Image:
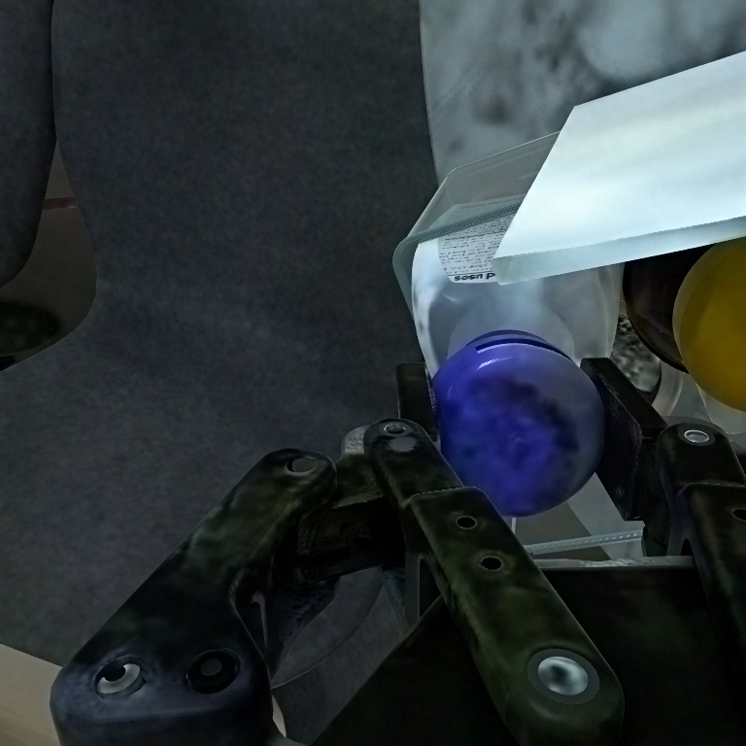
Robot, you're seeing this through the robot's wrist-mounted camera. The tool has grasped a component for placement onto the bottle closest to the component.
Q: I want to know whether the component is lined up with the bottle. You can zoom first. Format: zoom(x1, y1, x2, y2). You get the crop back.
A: zoom(390, 290, 660, 560)
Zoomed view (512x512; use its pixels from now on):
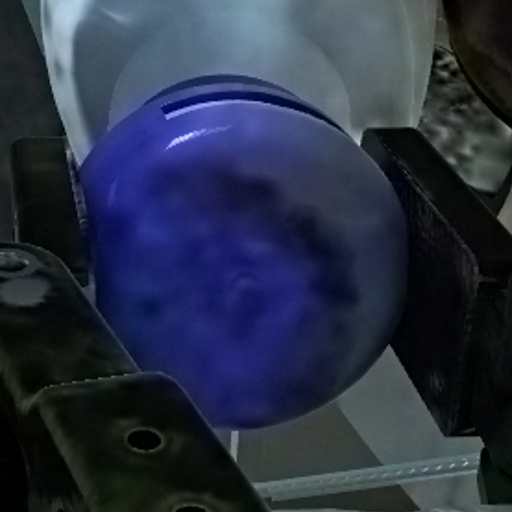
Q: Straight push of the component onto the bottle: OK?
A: No. Tilt the component's tail end 12° left and 11° to the far side, pivoting on its leading end. Then push it straight on.
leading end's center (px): [219, 238]
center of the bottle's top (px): [224, 177]
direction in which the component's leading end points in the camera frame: [0.00, -0.29, 0.96]
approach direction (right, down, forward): [0.21, -0.46, 0.86]
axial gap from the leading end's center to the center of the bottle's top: 17 mm
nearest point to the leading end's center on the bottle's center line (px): [218, 240]
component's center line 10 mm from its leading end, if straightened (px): [215, 282]
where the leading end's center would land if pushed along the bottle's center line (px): [224, 175]
